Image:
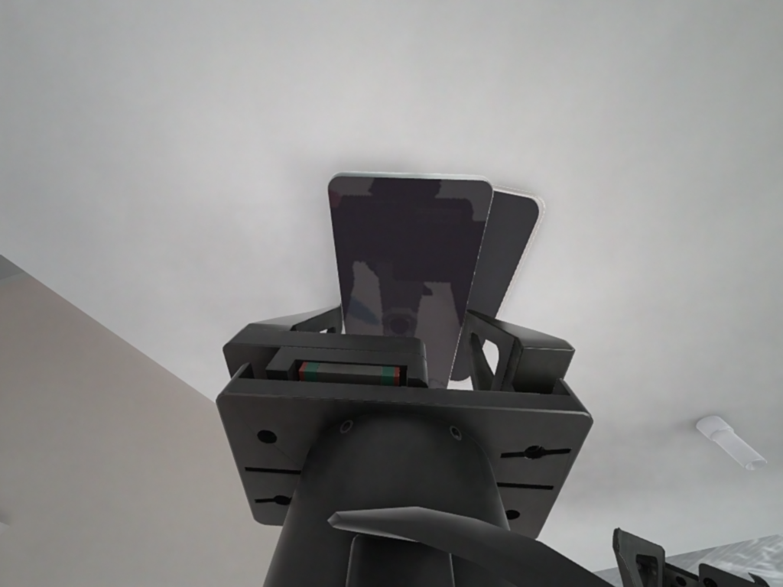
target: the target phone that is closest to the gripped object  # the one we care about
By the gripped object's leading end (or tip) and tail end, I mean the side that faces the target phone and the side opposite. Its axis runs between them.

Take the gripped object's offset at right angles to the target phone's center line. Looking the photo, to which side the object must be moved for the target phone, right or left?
Right
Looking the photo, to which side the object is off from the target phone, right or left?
Left
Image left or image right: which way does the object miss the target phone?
Image left
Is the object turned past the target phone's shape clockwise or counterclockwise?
counterclockwise
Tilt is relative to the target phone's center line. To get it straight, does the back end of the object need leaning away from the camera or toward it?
Toward the camera
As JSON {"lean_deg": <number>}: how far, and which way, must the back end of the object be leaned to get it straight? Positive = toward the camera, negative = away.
{"lean_deg": 9.4}
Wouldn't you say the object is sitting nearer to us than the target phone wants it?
Yes
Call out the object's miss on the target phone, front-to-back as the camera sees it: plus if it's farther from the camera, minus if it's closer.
-7 mm
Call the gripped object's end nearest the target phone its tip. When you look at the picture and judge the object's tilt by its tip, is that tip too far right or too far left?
The tip is too far right.
